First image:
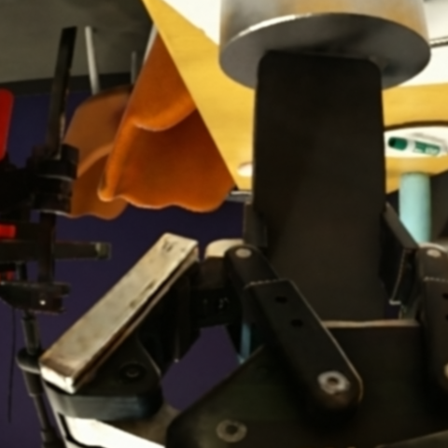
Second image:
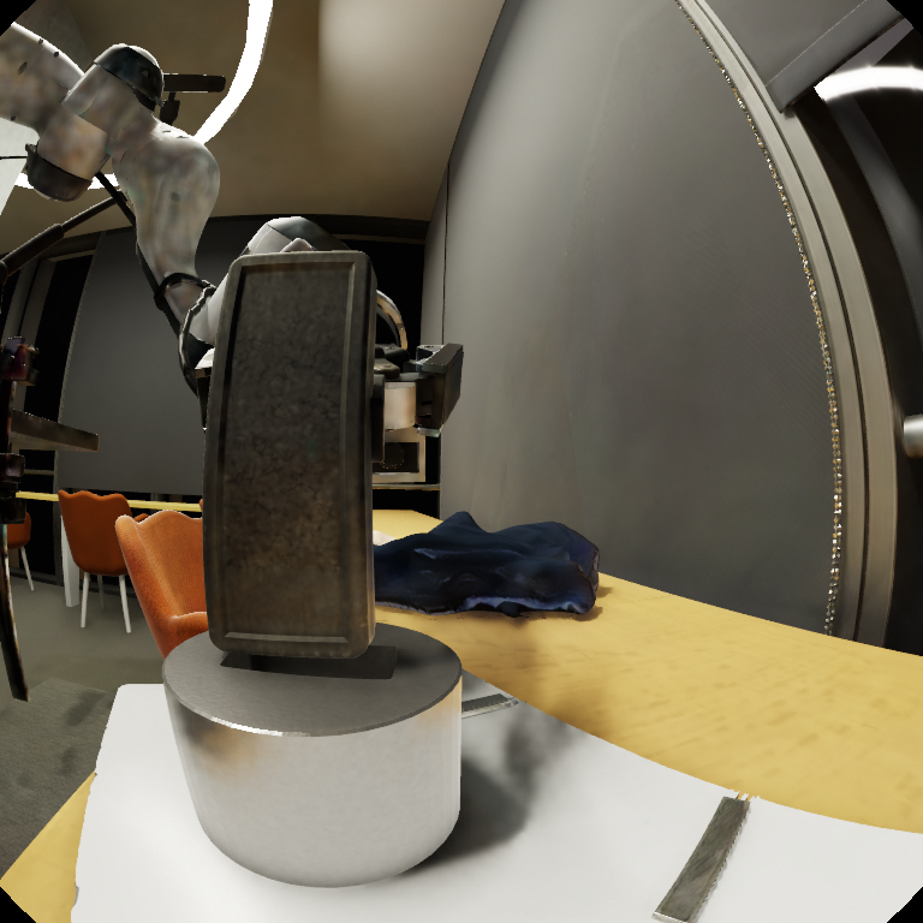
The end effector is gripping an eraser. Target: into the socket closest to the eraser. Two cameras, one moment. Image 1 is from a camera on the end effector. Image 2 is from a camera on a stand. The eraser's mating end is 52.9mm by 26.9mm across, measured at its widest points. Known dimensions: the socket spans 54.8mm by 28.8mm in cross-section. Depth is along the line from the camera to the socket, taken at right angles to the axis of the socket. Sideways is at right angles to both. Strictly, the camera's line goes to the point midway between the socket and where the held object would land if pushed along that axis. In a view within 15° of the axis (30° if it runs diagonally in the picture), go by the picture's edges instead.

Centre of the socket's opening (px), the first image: (325, 66)
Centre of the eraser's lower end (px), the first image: (315, 67)
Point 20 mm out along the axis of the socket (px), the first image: (327, 108)
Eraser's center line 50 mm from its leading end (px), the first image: (316, 180)
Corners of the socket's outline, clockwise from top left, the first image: (267, 49), (394, 58), (372, 80), (261, 74)
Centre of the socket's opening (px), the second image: (310, 657)
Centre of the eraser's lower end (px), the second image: (296, 647)
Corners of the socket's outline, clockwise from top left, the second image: (214, 665), (246, 636), (397, 645), (395, 679)
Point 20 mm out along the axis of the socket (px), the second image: (307, 597)
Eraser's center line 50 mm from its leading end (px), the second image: (289, 493)
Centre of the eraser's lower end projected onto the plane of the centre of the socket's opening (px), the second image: (296, 653)
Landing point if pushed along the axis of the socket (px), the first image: (315, 62)
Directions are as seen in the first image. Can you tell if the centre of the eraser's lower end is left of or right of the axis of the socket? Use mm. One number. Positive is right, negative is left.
-4.6
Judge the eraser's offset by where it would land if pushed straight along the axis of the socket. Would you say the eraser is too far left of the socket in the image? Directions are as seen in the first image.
Yes
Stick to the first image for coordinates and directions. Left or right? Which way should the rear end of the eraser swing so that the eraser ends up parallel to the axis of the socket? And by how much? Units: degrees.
Right, 1°
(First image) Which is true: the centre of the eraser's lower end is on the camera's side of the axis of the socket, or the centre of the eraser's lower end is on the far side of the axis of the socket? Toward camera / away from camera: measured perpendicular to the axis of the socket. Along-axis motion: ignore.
Camera's side
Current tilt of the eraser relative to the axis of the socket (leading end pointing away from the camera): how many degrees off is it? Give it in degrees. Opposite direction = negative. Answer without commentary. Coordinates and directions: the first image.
2
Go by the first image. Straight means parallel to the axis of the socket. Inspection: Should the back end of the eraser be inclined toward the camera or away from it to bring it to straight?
The back end should be inclined 2° away from the camera.
